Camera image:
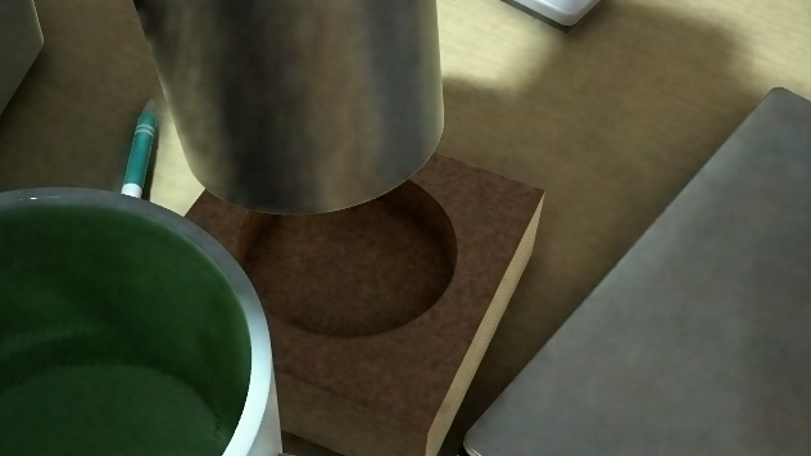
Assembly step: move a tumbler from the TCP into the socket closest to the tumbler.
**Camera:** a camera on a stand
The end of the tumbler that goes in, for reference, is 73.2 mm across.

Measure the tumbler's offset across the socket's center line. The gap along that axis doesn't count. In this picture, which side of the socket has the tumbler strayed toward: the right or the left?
It has strayed toward the left.
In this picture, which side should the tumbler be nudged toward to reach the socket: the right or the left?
It should be nudged toward the right.
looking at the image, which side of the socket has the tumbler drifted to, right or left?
left
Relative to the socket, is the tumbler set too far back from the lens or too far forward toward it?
Too far forward toward the lens, 14.5 mm.
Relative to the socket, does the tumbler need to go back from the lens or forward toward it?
Back from the lens, 14.5 mm.
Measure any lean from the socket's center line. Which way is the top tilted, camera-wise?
Away from the camera.
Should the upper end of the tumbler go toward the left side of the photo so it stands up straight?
No
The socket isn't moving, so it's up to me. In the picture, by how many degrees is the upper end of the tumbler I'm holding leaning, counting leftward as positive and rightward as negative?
7°
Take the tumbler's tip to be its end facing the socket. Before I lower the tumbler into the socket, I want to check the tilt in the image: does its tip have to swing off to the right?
No
